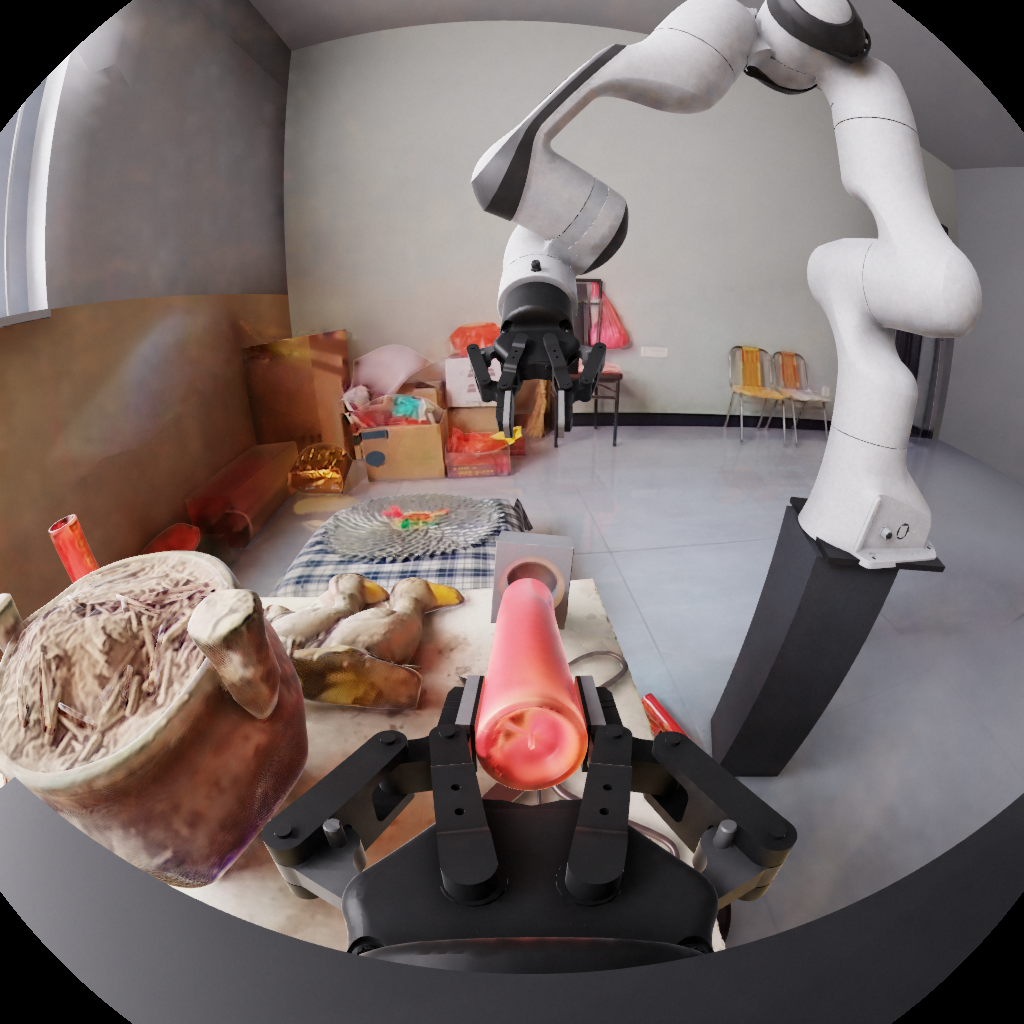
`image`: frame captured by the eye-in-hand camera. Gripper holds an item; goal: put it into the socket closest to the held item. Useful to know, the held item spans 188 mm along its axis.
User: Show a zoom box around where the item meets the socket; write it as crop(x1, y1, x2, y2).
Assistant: crop(430, 510, 630, 710)
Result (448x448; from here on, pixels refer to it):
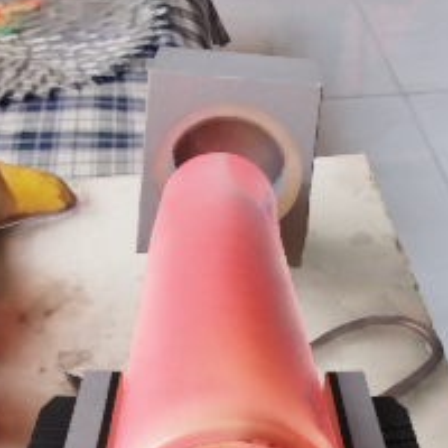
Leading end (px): (218, 206)
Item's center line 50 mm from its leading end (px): (221, 251)
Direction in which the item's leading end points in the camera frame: [0.02, -0.05, 1.00]
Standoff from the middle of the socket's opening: 4.4 mm
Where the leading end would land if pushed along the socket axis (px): (219, 202)

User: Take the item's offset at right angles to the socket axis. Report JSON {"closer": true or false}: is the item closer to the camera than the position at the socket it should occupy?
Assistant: {"closer": false}

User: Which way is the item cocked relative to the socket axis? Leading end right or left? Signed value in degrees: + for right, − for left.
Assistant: -3

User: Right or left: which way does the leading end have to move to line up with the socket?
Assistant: Right

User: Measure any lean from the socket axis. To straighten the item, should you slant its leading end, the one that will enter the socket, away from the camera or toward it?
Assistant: toward

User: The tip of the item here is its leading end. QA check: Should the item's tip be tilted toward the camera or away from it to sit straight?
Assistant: The tip should be tilted 6° toward the camera.
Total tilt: 7 degrees
